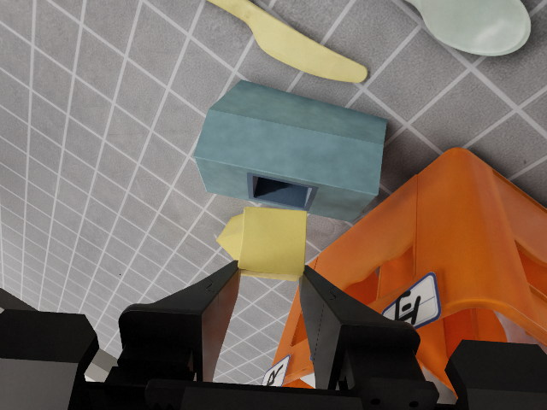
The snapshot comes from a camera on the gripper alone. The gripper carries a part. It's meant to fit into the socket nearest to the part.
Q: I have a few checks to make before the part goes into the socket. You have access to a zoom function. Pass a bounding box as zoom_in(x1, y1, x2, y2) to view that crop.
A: zoom_in(200, 130, 400, 330)
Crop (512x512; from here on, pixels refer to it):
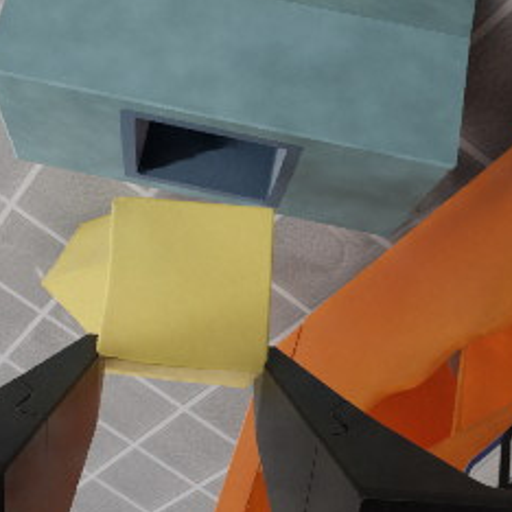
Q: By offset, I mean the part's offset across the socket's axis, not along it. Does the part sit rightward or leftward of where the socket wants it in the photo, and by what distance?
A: Leftward, 0.8 mm
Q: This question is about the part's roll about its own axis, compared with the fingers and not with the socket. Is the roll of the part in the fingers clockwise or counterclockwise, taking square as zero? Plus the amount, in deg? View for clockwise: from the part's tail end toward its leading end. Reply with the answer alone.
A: Clockwise, 1.8°
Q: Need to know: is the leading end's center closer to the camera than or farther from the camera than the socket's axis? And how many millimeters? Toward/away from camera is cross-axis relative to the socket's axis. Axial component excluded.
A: Closer, 9.5 mm
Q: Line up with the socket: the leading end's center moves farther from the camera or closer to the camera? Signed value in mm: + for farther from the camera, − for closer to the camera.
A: 9.5
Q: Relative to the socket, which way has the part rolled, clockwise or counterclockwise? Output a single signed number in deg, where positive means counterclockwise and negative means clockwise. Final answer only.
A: -1.6
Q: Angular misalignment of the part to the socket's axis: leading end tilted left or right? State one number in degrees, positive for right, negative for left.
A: -8.4
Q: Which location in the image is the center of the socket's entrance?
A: [205, 162]
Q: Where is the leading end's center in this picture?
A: [188, 225]
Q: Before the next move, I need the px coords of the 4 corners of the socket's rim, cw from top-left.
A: [134, 117], [287, 149], [267, 201], [136, 173]
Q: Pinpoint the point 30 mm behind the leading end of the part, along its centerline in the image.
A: [180, 354]
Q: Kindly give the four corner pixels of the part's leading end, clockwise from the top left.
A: [112, 193], [275, 206], [253, 251], [113, 240]
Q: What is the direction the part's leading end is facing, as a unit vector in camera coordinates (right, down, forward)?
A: [0.06, -0.94, 0.35]
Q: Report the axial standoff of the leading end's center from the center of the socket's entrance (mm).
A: 20.2 mm
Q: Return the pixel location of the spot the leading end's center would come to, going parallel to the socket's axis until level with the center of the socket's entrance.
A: [205, 146]
